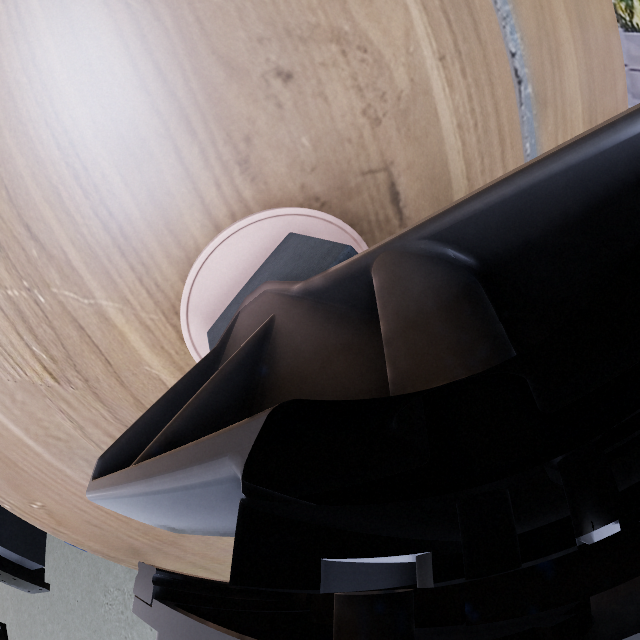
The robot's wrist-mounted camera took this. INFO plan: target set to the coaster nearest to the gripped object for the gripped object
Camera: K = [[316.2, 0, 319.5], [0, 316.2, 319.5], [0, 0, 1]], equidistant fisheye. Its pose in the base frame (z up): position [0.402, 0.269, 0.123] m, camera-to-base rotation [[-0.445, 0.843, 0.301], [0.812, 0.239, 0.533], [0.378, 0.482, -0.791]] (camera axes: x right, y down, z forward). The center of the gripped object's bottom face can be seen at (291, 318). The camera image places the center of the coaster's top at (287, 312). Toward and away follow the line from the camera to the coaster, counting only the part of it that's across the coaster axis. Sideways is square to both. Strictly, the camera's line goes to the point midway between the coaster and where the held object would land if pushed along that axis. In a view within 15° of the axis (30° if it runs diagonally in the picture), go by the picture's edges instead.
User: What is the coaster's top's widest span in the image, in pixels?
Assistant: 194 px
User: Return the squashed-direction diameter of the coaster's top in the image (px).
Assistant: 165 px
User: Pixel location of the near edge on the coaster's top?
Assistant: (235, 230)
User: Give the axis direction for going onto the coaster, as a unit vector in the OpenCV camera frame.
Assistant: [-0.38, -0.48, 0.79]
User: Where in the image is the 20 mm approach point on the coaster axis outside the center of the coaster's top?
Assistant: (301, 335)
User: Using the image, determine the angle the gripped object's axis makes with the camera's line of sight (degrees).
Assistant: 26 degrees
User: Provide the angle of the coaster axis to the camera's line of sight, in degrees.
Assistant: 33 degrees
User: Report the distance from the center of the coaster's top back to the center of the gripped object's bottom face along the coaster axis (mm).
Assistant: 7 mm
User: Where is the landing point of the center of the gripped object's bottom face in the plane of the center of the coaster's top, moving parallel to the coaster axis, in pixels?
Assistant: (287, 310)
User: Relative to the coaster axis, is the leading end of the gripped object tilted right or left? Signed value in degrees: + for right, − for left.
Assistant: -5
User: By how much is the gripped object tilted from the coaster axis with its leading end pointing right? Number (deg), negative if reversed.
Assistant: -5
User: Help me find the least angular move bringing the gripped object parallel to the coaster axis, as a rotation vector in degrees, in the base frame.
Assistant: [-4, 9, 0]
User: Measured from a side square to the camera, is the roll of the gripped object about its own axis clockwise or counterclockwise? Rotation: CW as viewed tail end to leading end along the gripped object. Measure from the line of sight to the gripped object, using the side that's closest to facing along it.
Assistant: Counterclockwise
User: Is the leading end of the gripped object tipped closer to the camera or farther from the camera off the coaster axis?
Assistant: Farther
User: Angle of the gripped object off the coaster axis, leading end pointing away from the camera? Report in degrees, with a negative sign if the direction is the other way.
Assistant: 9
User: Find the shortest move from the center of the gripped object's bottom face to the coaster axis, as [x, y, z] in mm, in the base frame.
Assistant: [0.8, 0.4, 0.0]
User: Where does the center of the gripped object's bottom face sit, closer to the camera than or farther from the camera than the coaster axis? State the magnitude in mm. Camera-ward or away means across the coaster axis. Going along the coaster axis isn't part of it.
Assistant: Closer, 1 mm
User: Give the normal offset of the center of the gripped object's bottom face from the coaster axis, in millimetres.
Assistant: 1 mm
